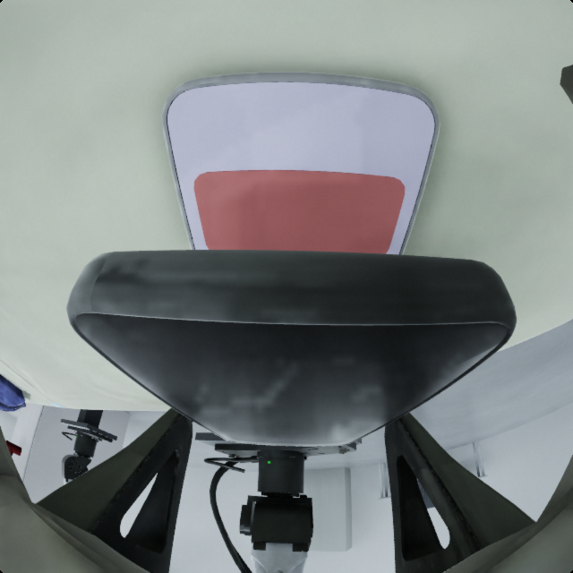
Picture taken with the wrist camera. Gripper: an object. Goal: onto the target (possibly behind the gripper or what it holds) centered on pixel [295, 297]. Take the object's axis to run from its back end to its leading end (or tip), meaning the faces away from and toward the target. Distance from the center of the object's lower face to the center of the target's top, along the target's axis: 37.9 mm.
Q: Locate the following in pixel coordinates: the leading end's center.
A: x=289, y=400
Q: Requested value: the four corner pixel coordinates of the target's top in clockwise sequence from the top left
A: x=153, y=87, x=449, y=96, x=351, y=380, x=232, y=377
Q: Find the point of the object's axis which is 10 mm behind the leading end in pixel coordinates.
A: x=288, y=426
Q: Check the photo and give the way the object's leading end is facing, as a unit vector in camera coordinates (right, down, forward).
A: [0.03, -0.79, 0.61]
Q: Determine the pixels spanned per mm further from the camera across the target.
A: 1.6
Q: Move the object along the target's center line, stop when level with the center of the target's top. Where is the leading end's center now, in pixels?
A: x=291, y=319
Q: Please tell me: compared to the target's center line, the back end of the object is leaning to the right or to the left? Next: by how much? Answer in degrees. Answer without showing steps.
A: 0.3 deg left
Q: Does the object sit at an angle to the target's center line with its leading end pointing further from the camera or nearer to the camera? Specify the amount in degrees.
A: 5.2 deg nearer
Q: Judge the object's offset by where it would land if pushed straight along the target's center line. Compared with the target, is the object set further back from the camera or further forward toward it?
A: Further back
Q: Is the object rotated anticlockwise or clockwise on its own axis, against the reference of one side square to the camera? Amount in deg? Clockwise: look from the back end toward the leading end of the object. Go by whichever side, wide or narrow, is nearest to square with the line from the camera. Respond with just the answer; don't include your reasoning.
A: 0.1 deg anticlockwise
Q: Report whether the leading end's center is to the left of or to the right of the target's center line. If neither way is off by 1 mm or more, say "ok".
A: left
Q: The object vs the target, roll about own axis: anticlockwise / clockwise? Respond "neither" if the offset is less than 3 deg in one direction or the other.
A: neither
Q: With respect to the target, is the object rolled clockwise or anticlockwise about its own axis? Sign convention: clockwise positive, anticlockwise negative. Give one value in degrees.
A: -0.3
